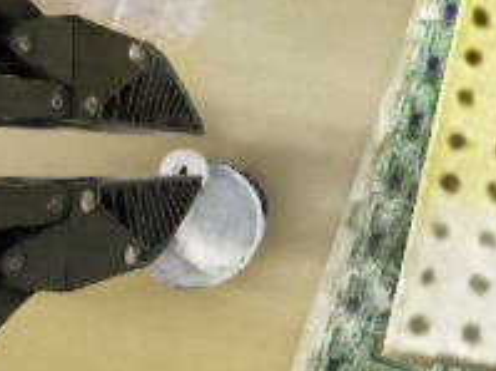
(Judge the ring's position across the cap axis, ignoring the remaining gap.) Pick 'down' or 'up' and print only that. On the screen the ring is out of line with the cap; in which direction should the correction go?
down
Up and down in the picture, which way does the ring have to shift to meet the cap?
Down
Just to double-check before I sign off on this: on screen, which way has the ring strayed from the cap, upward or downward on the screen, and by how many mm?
Upward, 17.0 mm
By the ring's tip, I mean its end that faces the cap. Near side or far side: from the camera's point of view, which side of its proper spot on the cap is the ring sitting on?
Far side
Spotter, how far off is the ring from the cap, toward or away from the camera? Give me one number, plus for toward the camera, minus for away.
-2.7 mm
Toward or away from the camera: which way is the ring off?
Away from the camera
